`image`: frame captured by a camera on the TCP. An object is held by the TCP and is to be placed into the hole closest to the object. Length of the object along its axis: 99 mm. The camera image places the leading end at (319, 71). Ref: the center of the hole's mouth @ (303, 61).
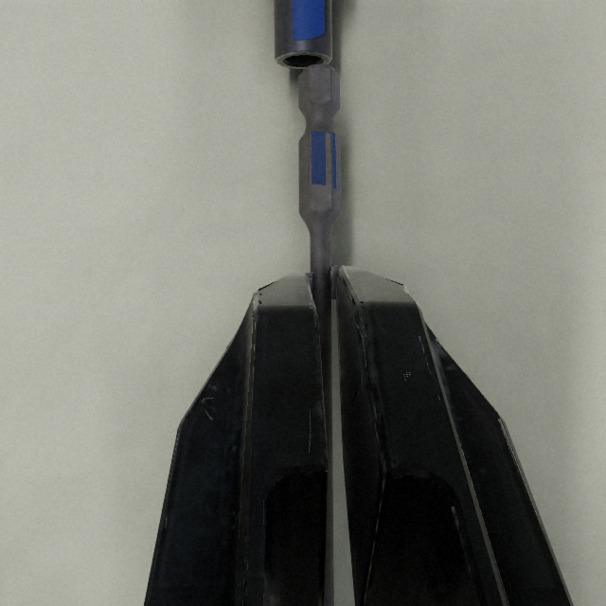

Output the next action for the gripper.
Swing the object's back end 13 deg further from the camera, pivoting on its leading end. Shift the object 3 mm to the left and 5 mm further from the camera. Then slide it straight in.
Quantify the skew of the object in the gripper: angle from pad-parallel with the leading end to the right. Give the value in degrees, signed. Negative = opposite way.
0
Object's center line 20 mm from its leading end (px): (320, 182)
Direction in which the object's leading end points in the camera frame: [0.00, -0.99, 0.16]
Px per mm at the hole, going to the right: 5.6
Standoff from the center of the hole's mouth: 3 mm
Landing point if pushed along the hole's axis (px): (318, 52)
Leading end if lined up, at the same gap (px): (303, 79)
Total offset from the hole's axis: 6 mm
